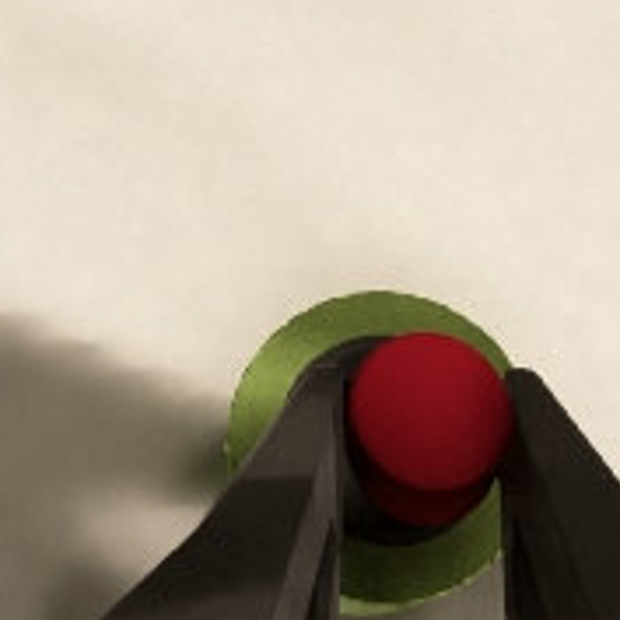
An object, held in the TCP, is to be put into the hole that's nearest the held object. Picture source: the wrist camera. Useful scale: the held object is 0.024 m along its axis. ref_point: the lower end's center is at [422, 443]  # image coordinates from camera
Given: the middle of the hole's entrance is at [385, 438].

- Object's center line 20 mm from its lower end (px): [445, 419]
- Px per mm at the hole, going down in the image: 8.7
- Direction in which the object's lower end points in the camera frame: [-0.08, 0.30, 0.95]
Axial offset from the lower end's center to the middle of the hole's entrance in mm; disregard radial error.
Can't tell exactly when looking along the axis: roughly 0 to 6 mm. A look from the side would settle it.
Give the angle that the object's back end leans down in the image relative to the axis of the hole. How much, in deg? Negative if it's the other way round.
4
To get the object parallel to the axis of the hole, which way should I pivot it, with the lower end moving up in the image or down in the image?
Down
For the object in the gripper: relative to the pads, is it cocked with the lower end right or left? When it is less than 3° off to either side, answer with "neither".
Left
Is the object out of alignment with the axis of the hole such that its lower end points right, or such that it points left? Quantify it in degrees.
Right, 2°
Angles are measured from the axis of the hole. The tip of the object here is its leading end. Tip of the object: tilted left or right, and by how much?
Right by 2°
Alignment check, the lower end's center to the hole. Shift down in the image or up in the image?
Up
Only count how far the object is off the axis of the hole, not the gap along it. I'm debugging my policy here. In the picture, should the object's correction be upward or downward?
Upward
